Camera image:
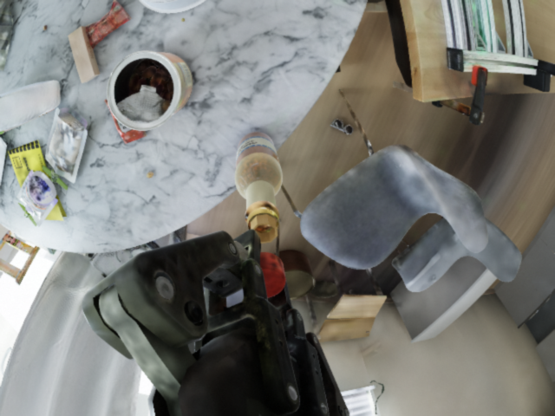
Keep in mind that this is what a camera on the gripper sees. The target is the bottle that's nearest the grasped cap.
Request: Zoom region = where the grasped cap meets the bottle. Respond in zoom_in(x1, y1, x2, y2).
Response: zoom_in(210, 200, 310, 300)
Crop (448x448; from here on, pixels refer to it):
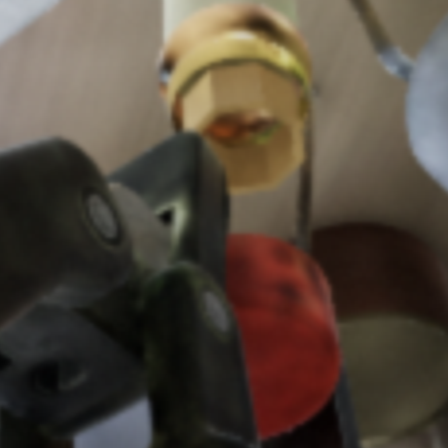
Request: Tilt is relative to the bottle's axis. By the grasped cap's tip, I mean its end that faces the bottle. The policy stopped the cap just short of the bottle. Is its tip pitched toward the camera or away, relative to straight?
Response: Its tip is pitched away from the camera.
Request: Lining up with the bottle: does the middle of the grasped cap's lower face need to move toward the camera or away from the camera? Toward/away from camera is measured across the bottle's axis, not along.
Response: Away
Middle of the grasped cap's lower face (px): x=237, y=307
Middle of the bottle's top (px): x=245, y=149
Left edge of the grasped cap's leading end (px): x=144, y=316
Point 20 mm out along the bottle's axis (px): x=256, y=239
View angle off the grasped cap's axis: 39 degrees
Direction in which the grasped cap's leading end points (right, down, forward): [-0.11, -0.42, 0.90]
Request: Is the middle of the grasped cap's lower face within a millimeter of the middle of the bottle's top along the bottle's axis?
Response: No
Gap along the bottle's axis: 34 mm
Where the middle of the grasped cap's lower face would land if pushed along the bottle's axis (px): x=221, y=142
